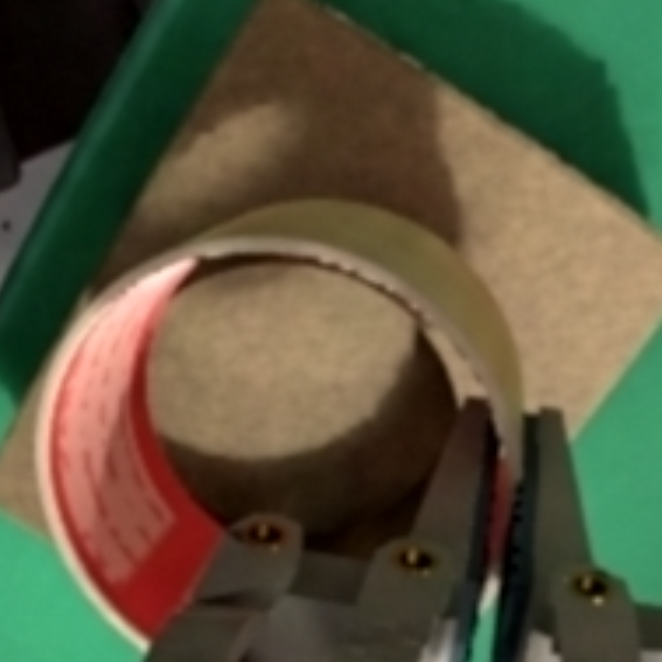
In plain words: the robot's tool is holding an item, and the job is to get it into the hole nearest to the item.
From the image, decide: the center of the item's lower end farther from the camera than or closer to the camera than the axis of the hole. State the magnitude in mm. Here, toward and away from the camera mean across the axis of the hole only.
21.4 mm closer
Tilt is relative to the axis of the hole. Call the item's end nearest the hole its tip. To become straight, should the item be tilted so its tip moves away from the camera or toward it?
It should be tilted so its tip moves toward the camera.
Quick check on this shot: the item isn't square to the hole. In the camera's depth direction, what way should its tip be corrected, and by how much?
Toward the camera, 3°
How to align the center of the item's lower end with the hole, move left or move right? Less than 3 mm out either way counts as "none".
Left
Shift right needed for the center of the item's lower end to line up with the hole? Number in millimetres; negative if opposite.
-7.3
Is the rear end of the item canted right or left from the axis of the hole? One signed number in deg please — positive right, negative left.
-9
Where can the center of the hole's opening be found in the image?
[282, 438]
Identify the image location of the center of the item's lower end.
[323, 398]
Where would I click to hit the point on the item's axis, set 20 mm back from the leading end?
[303, 430]
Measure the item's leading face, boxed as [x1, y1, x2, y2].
[137, 201, 523, 576]
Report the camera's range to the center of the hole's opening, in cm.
23.7 cm
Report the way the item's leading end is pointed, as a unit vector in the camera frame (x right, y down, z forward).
[0.25, -0.22, 0.94]
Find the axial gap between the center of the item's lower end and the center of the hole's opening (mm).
24.3
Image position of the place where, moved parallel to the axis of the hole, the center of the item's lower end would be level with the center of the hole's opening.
[329, 359]
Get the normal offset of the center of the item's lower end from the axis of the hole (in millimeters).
22.7
